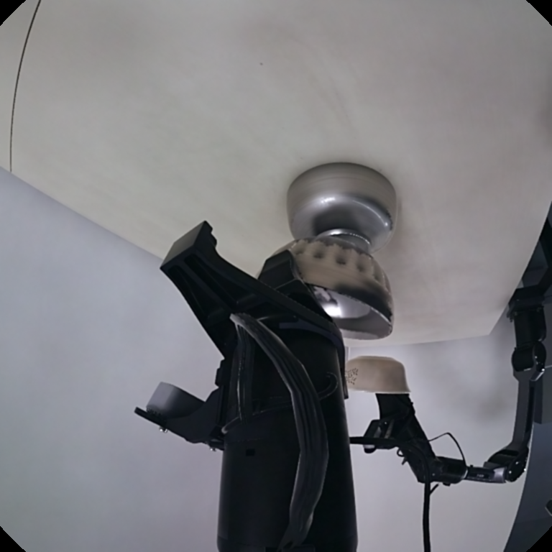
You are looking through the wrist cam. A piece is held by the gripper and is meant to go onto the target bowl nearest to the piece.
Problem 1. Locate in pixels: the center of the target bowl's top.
(342,250)
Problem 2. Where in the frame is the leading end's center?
(337,255)
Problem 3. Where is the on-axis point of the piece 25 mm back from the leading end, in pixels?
(331,276)
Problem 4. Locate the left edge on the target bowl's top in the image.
(313,249)
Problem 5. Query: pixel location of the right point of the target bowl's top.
(371,250)
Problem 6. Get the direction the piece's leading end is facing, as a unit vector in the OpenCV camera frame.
[0.35, -0.87, 0.36]
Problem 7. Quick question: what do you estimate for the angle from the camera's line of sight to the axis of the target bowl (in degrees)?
59°
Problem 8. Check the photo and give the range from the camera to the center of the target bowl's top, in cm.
28.9 cm
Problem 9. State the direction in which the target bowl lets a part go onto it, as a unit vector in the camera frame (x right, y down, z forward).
[0.12, -0.91, 0.40]
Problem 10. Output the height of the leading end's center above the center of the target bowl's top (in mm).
16.9 mm
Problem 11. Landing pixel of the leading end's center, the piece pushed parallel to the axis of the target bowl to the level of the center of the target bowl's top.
(337,241)
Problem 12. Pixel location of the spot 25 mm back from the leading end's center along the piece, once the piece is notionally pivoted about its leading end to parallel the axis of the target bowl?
(336,277)
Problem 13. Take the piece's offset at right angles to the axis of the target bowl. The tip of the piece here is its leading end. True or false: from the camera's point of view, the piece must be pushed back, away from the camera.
True
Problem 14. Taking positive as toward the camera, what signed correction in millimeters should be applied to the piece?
-18.2 mm
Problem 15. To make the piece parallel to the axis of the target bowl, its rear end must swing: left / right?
Right
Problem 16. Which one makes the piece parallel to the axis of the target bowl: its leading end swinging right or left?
Left
